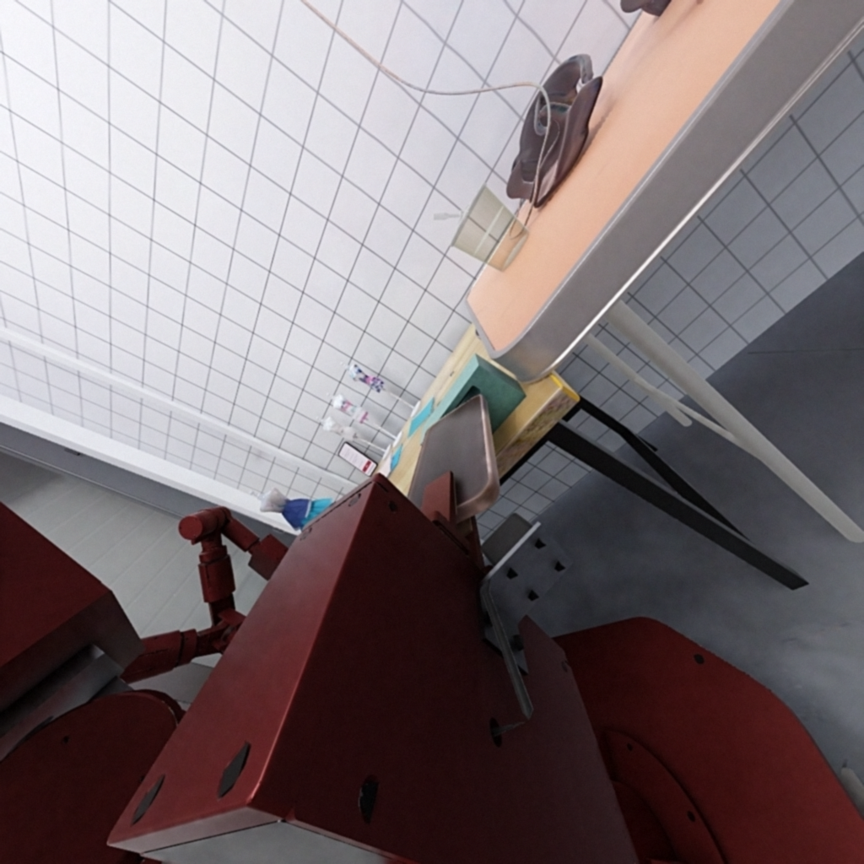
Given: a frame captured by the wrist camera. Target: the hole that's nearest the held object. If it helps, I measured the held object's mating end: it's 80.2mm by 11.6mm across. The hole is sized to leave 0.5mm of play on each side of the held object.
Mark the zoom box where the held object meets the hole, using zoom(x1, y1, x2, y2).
zoom(370, 350, 550, 530)
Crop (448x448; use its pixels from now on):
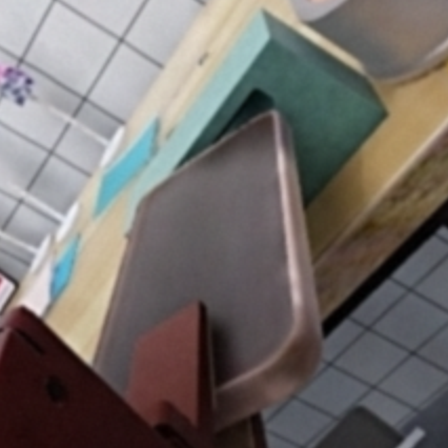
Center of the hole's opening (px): [214, 162]
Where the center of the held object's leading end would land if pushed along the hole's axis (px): [211, 156]
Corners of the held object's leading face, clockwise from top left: [149, 187], [263, 110], [277, 128], [164, 203]

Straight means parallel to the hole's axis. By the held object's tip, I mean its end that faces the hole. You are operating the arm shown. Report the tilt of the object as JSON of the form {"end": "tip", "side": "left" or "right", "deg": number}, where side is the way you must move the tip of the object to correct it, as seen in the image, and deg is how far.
{"end": "tip", "side": "left", "deg": 4}
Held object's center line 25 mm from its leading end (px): [208, 183]
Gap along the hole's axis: 2 mm
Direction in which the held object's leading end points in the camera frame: [0.12, -0.48, 0.87]
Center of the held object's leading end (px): [211, 158]

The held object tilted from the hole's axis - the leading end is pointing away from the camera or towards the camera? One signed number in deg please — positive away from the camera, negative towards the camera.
4

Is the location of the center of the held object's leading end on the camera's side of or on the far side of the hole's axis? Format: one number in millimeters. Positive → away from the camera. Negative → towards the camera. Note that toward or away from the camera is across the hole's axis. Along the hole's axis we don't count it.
-3

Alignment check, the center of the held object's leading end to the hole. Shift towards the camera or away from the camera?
Away

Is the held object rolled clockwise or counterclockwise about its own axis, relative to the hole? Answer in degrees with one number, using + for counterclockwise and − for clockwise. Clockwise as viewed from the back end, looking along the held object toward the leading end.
-19

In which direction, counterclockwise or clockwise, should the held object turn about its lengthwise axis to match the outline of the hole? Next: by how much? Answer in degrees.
19° counterclockwise
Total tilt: 5°
